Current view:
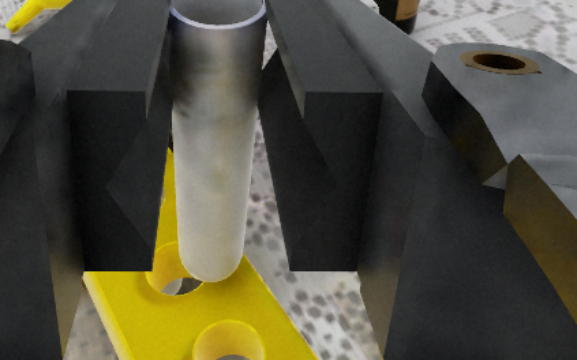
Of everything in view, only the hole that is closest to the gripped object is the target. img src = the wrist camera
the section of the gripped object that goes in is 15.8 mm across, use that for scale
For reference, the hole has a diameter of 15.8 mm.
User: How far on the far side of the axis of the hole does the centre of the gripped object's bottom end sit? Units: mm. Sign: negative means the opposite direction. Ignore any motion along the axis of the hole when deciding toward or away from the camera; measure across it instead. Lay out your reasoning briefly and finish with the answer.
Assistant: Bottom at x=210, y=262, hole at x=177, y=267
Gap along the axis ≈ 4.2 mm
Pushed straight in, it lands at x=211, y=271
Its miss has a component of 10.5 px closer to the camera
Scale that way ≈ 3.28 px/mm
Offset = 10.5 / 3.28 = 3.2 mm
So: -3.2
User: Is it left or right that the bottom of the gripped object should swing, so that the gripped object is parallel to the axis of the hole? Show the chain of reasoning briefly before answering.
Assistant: Bottom at x=210, y=262
50 mm back along its center line: x=214, y=116
If it were straight, that would be at x=190, y=118
The difference has a component of 23.8 px right
At about 5.14 px/mm, that's 23.8 / 5.14 = 4.6 mm
Its top leans asin(4.6 / 50) = 5° that way, so its bottom points left
So: right
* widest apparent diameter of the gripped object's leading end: 52 px
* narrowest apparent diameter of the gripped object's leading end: 44 px
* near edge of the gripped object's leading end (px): x=214, y=285
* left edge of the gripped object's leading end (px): x=184, y=265
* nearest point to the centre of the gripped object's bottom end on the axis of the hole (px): x=175, y=258
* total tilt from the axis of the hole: 5°
